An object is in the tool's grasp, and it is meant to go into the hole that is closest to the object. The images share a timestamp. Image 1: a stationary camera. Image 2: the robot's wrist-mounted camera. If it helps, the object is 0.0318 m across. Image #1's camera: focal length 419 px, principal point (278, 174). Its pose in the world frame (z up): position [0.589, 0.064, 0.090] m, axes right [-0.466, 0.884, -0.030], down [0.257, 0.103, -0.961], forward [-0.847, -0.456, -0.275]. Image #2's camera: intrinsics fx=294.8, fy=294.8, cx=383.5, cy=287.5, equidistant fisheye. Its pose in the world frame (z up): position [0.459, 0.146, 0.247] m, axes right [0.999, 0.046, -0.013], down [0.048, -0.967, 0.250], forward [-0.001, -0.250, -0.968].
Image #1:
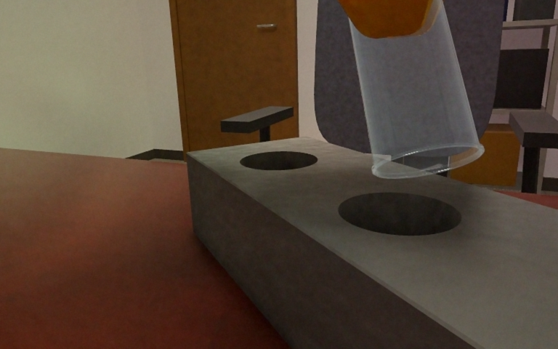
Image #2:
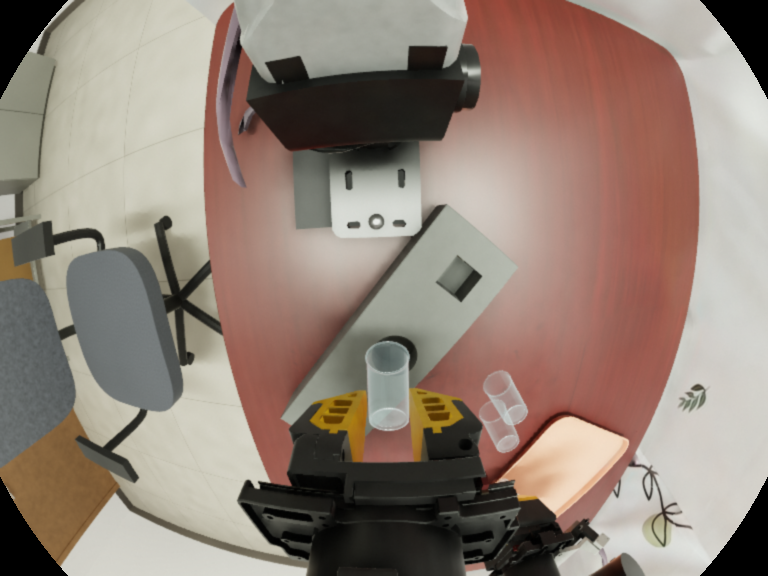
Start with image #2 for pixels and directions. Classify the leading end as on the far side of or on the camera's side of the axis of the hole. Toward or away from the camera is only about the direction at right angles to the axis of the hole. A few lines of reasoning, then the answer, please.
Image #2: leading end at (387, 357), hole at (394, 356)
Image #1: leading end at (425, 161), hole at (397, 211)
Let g be the gap along the axis, d the offset away from image #2's camera, and s the offset to the right in image #2
s ≈ -5.3 mm
In image #2 it looks 0.7 mm out along the axis: 0.47 g + 0.88 d + 0.02 s = 0.7
In image #1 it looks 15.1 mm out along the axis: 0.94 g + 0.05 d - 0.35 s = 15.1
Solving: g = 14.5 mm, d = -6.8 mm
Answer: camera's side
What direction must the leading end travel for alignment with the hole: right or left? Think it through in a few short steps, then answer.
Leading end at (387, 357), hole at (394, 356)
Gap along the axis ≈ 14.4 mm
Pushed straight in, it lands at (387, 348)
Its miss has a component of 6.9 px left
Scale that way ≈ 1.3 px/mm
Offset = 6.9 / 1.3 = 5.3 mm
Answer: right
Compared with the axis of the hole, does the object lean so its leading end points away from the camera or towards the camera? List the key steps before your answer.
Leading end at (387, 357)
50 mm back along its center line: (388, 413)
If it were straight, that would be at (387, 398)
The difference has a component of 16.9 px away from the camera
At about 1.34 px/mm, that's 16.9 / 1.34 = 12.6 mm
Its back end leans asin(12.6 / 50) = 15° that way, so its leading end points towards the camera
Answer: towards
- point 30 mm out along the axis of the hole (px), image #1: (402, 110)
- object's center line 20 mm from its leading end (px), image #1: (411, 95)
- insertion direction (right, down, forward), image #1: [0.03, 0.96, 0.28]
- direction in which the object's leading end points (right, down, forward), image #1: [0.27, 0.95, 0.18]
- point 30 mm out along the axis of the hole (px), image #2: (395, 376)
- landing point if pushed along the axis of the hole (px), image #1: (422, 207)
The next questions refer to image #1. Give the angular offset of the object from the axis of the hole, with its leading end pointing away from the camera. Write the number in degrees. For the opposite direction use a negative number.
-1
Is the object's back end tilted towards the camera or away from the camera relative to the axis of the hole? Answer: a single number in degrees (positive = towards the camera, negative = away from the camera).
-1
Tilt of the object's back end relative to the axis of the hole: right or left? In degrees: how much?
15 degrees left
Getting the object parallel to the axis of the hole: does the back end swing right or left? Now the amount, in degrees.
15 degrees right
